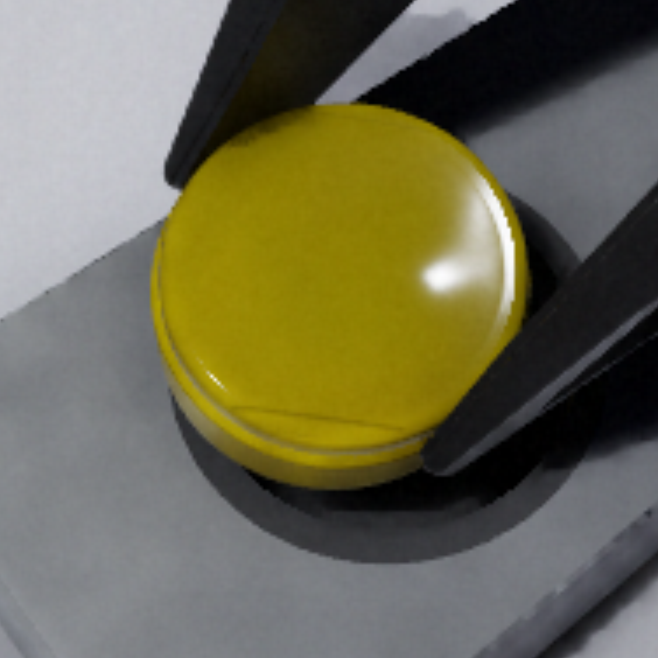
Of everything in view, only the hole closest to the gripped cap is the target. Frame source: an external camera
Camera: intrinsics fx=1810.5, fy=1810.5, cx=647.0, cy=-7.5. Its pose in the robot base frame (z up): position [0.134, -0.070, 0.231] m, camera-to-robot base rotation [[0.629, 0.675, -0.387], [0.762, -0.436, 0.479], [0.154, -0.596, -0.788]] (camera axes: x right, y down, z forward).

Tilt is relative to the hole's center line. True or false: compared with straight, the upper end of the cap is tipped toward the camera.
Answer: True
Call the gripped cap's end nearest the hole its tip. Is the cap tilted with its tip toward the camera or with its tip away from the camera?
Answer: It's tilted 7° with its tip away from the camera.
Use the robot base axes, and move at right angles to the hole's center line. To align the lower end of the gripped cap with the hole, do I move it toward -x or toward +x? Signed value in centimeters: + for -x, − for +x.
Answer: -0.56
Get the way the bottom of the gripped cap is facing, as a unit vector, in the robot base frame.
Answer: [-0.14, 0.02, -0.99]
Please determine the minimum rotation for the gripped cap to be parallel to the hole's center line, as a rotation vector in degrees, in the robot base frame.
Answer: [-1, -8, 0]
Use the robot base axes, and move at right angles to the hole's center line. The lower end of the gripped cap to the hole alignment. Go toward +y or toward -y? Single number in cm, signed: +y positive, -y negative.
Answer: 0.39
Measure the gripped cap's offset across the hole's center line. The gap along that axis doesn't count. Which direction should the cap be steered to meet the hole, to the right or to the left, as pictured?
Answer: It should be steered to the right.
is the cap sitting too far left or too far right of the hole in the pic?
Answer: too far left
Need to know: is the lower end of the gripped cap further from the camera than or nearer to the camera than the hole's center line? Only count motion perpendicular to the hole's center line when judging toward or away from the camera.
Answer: further
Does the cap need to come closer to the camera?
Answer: Yes.
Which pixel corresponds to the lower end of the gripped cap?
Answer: [337, 313]
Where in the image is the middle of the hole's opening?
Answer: [393, 348]
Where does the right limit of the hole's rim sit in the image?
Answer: [578, 356]
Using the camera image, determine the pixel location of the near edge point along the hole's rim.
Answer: [382, 531]
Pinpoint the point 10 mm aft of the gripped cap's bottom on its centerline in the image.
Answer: [344, 282]
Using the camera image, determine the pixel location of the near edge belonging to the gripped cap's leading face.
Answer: [322, 489]
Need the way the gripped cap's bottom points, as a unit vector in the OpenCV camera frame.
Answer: [-0.22, 0.49, 0.85]
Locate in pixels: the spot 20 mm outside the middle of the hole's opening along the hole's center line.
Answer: [401, 264]
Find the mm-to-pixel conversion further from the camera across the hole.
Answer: 8.0
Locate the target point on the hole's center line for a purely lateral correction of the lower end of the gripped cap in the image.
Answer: [394, 332]
